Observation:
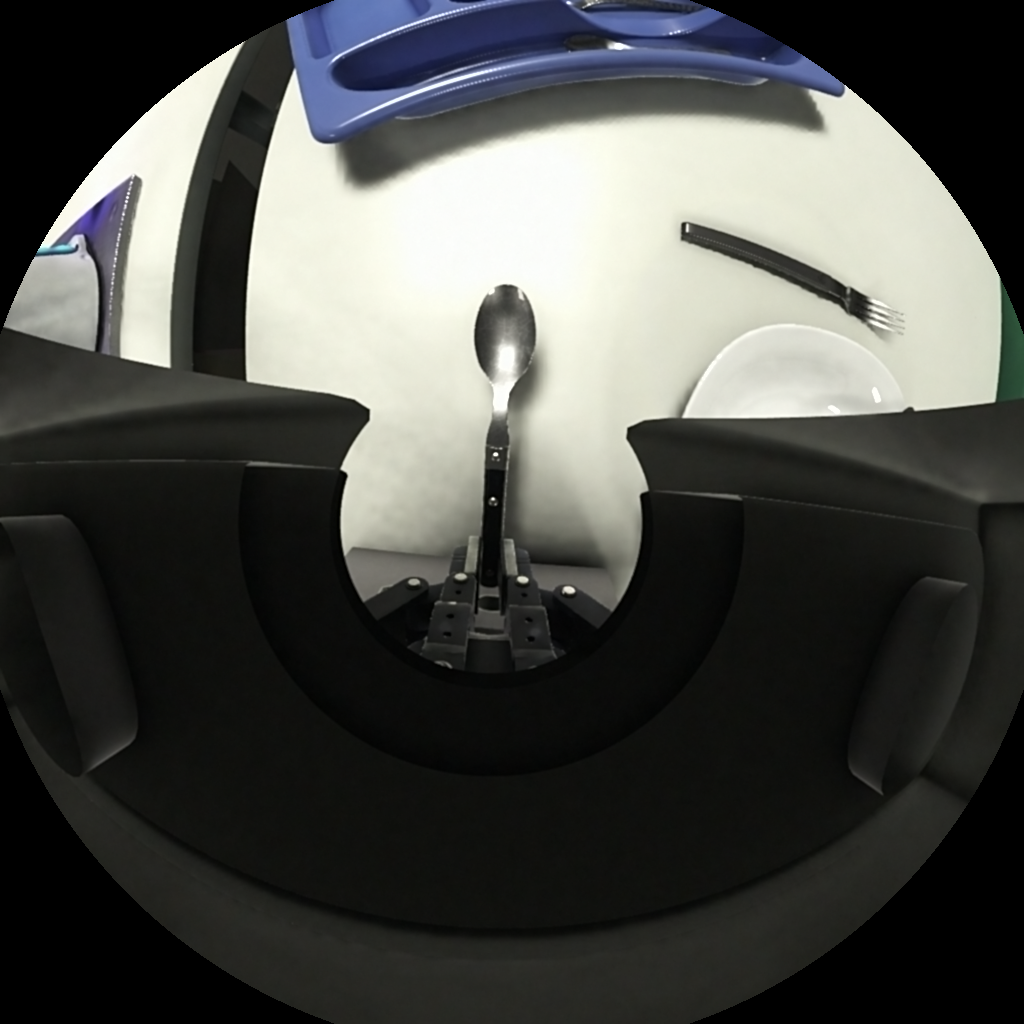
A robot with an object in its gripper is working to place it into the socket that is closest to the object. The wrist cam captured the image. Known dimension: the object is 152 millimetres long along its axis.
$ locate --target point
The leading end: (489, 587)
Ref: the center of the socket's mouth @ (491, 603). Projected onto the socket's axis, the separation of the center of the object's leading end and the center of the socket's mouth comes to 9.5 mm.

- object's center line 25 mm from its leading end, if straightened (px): (491, 547)
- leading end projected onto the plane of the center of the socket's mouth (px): (488, 600)
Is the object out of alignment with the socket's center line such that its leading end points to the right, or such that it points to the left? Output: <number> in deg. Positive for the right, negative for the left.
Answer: 0
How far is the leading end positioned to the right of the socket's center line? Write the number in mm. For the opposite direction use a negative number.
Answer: -1.8
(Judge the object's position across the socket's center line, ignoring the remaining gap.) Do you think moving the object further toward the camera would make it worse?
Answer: No
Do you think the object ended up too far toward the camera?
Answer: No
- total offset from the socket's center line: 2.9 mm
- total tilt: 0°
